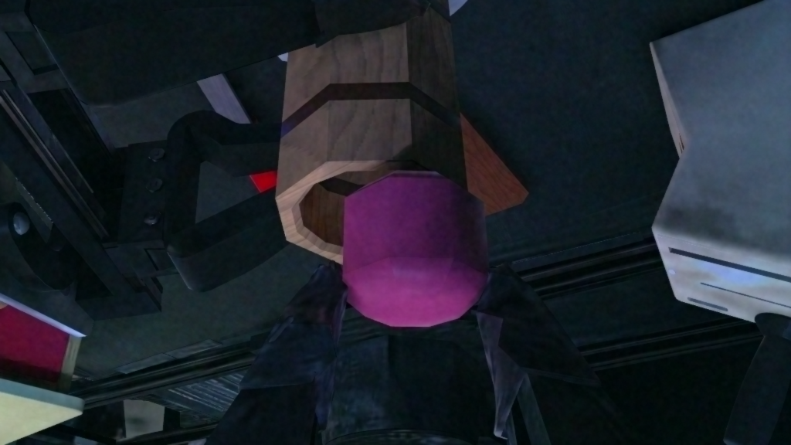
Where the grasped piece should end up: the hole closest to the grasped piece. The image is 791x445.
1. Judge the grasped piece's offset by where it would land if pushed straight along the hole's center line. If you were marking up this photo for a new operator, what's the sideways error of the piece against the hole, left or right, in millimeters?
Right, 8.2 mm
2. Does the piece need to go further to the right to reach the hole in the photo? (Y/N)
N
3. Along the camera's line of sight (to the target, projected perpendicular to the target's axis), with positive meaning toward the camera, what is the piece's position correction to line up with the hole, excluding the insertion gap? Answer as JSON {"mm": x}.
{"mm": -16.3}
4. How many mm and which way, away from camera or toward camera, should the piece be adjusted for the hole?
16.3 mm away from the camera.
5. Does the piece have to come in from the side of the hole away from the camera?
No
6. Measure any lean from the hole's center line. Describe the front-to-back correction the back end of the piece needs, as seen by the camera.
Leaning toward the camera
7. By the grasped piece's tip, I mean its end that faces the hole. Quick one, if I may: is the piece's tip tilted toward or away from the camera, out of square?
Toward
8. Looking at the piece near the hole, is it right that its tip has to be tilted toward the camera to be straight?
No
